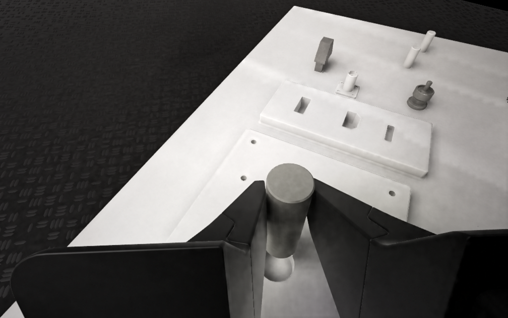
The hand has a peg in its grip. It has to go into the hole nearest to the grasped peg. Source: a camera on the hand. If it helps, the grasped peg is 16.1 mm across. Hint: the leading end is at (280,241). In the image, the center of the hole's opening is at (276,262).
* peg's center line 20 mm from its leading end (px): (283,222)
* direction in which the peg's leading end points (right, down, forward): [0.01, 0.64, 0.77]
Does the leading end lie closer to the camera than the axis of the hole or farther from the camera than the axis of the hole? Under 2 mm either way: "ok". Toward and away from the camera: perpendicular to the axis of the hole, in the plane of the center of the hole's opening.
farther
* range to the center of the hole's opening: 14.2 cm
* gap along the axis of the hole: 11 mm
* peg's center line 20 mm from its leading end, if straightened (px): (285,222)
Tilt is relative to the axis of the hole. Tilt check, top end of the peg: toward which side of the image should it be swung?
Right
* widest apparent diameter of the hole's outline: 37 px
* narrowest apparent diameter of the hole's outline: 34 px
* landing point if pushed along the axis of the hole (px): (278,250)
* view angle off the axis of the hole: 19 degrees
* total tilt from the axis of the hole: 2 degrees
